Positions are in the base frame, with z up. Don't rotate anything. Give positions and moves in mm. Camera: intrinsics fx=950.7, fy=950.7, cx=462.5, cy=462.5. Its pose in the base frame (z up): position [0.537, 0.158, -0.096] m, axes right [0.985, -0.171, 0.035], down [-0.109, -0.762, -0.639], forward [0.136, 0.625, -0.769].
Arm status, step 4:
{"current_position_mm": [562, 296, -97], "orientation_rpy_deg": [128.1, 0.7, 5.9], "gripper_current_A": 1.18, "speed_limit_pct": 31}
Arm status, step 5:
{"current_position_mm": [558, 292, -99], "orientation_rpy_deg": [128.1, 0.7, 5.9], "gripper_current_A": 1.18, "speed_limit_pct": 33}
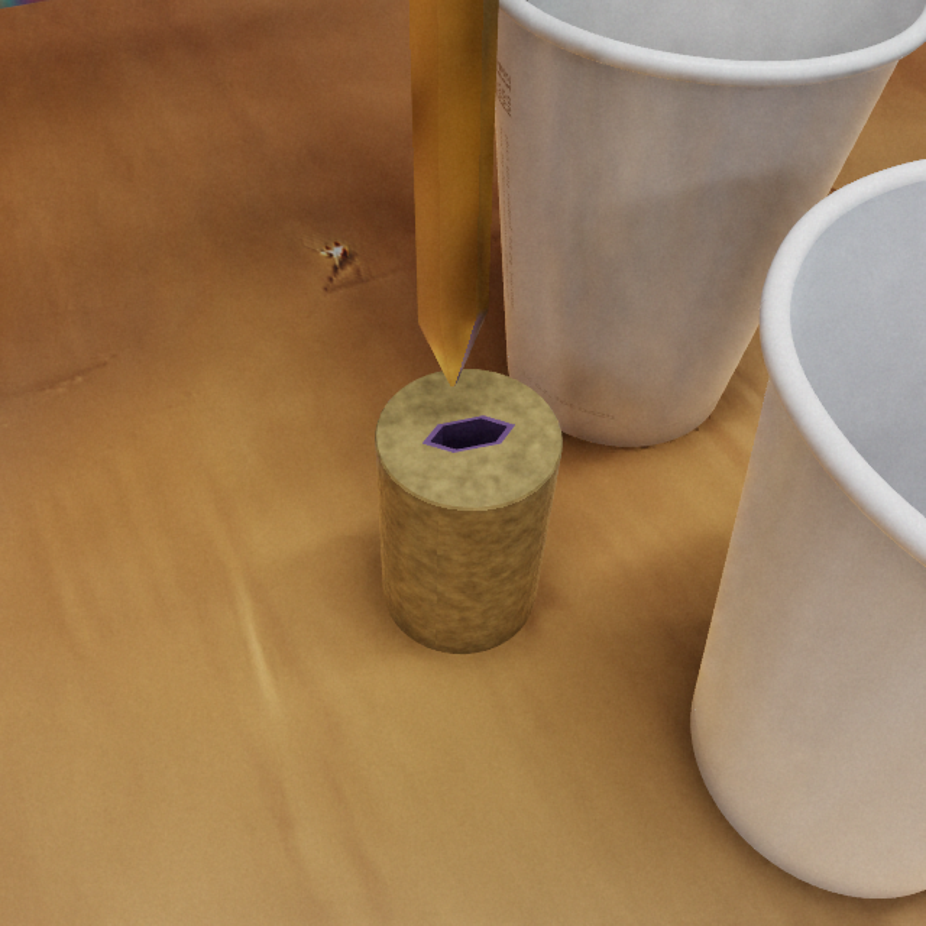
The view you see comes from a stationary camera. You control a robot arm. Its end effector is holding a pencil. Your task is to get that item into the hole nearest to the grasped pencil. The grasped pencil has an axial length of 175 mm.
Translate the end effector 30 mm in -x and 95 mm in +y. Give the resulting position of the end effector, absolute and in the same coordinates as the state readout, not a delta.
[528, 387, -99]

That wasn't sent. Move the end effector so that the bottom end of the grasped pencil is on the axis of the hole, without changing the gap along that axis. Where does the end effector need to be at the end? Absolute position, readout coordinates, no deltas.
[561, 289, -99]

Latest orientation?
[128.1, 0.7, 5.9]
